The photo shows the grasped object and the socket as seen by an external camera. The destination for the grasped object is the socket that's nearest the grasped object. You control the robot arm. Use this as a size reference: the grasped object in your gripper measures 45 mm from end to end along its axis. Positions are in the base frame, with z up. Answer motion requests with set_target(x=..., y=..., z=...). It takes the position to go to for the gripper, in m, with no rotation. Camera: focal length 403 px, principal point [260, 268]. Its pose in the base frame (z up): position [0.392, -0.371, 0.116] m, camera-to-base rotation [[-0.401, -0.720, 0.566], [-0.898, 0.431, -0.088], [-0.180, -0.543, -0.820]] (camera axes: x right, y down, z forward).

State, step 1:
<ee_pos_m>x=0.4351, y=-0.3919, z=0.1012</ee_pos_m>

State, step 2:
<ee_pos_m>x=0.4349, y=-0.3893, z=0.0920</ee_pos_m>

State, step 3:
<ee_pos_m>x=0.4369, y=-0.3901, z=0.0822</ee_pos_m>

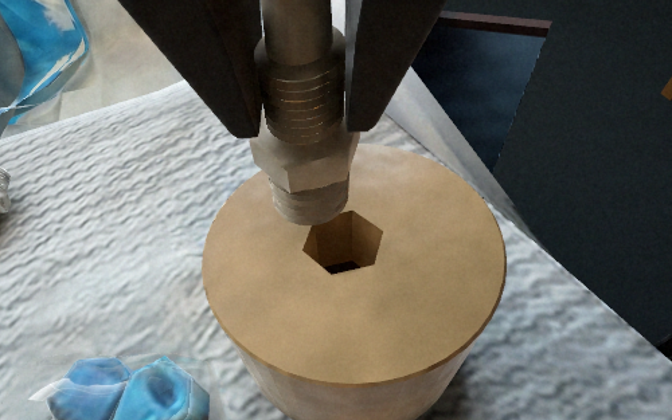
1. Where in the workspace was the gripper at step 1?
x=0.4351, y=-0.3919, z=0.1012

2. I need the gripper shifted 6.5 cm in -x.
set_target(x=0.3719, y=-0.3901, z=0.0822)
